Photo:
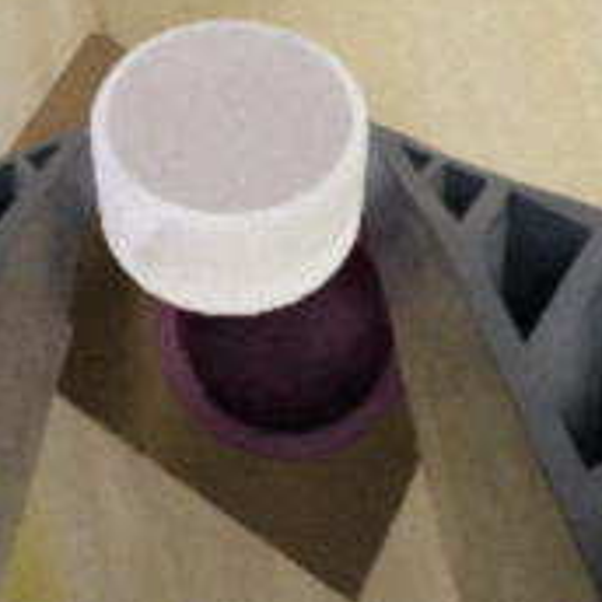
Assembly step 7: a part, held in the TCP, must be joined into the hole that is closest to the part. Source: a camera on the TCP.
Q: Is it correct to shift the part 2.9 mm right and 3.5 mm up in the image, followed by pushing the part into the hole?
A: No. That move goes the wrong way. Swing the part's back end 5° left and 22° down in the image, pivoting on its leading end. Move the part 2.9 mm right and 3.5 mm down in the image. Then guide it straight in.
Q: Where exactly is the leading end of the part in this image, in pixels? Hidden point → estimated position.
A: (230, 202)
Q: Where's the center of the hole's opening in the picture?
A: (283, 310)
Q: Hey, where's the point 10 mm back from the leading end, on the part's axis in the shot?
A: (229, 139)
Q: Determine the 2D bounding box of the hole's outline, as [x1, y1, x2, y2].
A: [175, 200, 394, 433]
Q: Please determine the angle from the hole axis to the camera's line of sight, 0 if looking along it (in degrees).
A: 11
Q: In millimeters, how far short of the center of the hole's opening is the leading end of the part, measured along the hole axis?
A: Can't tell exactly from nearly end-on: probably 29 to 46 mm. A side view would help.
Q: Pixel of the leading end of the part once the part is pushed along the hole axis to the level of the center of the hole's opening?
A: (261, 283)
